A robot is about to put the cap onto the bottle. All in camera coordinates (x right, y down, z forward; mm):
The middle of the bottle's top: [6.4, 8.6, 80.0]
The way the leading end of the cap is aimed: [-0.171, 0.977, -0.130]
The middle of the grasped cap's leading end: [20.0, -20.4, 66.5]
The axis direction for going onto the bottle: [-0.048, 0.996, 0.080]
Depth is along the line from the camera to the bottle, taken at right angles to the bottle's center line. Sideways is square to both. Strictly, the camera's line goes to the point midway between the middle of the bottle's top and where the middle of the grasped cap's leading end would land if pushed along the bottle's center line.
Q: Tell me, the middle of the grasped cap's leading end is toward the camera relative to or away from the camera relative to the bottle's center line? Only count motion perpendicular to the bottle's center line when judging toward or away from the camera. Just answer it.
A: toward

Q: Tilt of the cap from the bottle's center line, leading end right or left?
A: left

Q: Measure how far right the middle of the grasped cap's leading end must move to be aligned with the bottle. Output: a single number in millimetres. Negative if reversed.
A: -13.9

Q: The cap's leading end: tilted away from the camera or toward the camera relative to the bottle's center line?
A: toward
